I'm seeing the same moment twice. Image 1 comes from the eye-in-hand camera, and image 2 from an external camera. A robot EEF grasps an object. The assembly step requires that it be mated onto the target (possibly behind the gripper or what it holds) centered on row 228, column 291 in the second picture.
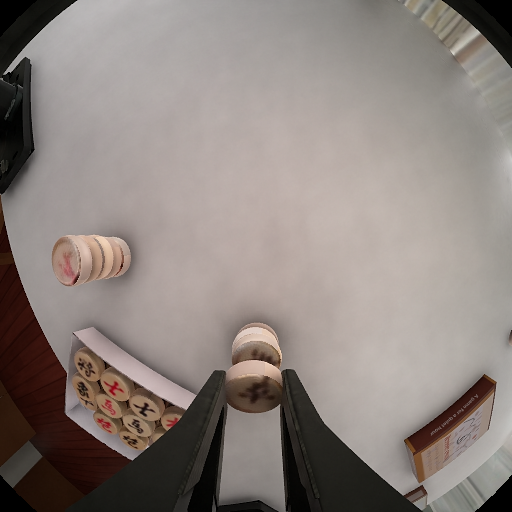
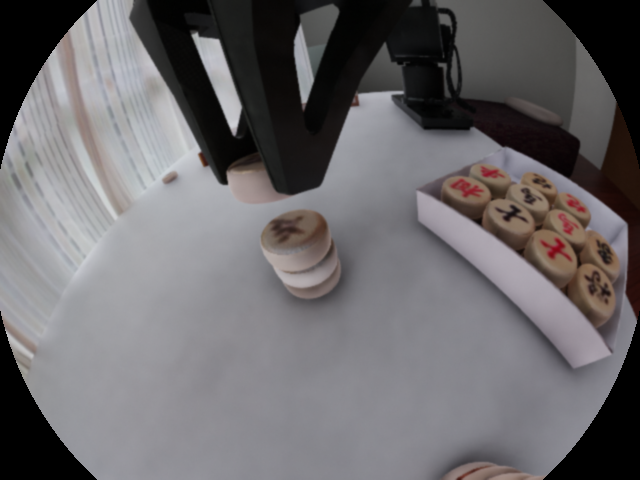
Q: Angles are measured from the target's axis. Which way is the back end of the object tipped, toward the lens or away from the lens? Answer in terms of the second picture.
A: Away from the lens
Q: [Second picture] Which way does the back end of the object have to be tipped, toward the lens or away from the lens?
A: Toward the lens
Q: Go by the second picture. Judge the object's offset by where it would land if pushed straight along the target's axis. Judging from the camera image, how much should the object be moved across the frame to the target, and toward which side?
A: 0.9 mm toward the right
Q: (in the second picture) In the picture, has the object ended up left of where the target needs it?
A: Yes
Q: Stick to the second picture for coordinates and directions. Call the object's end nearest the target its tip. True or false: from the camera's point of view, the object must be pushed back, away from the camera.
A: True
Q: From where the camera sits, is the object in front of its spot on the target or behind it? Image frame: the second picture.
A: in front
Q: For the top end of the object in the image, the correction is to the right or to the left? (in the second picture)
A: left
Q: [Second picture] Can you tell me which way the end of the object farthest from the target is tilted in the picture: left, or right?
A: Right
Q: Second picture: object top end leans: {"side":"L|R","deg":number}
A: {"side":"R","deg":6}
